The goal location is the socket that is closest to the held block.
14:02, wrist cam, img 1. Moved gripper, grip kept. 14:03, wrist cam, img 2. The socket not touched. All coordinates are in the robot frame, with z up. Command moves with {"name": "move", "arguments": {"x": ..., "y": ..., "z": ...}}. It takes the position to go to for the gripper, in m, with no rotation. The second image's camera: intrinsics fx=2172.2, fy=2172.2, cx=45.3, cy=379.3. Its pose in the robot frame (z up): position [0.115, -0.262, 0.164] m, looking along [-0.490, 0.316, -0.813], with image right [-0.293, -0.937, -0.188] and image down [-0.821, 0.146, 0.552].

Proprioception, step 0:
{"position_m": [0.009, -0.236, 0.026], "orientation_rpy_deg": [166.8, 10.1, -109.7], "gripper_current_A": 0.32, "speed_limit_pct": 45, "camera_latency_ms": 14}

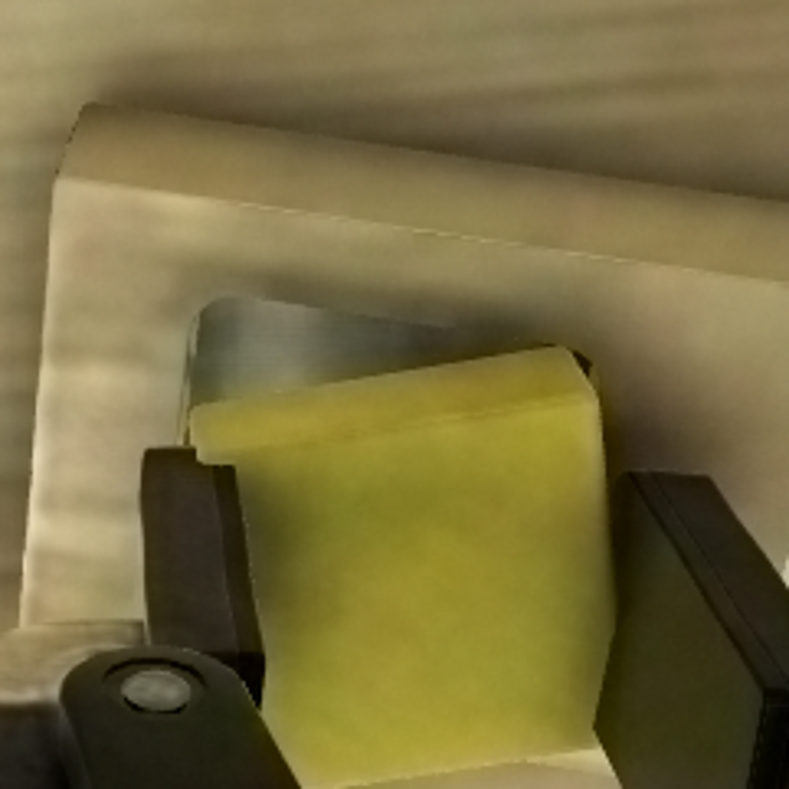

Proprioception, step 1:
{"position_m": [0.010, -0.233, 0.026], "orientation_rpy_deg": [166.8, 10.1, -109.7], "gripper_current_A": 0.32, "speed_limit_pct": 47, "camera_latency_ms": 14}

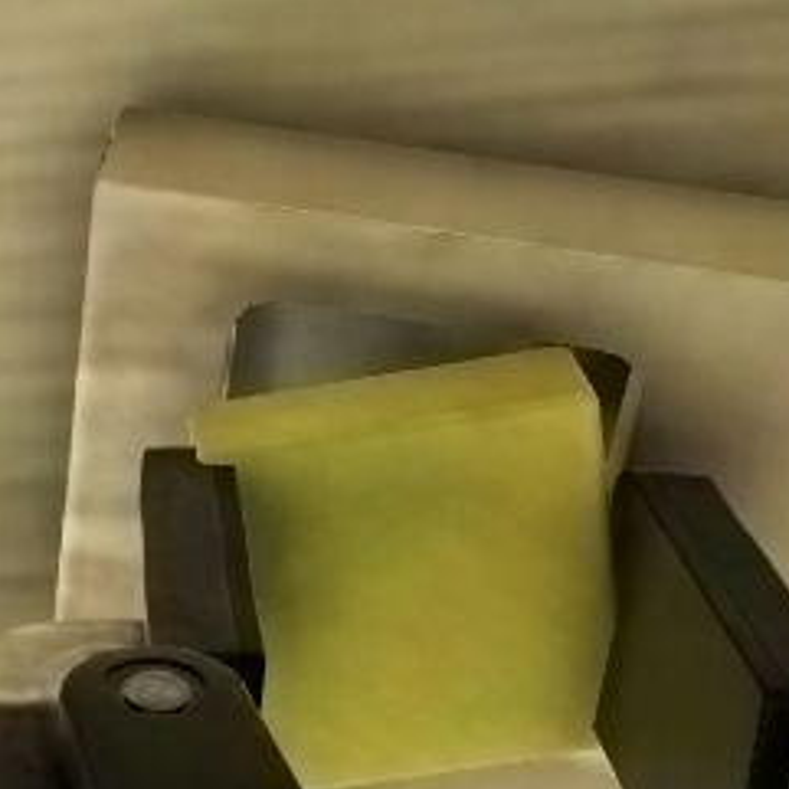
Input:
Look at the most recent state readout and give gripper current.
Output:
0.32 A
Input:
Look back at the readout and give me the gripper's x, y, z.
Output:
[0.010, -0.233, 0.026]
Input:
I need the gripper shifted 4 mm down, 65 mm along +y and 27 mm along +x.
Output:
{"name": "move", "arguments": {"x": 0.037, "y": -0.168, "z": 0.022}}
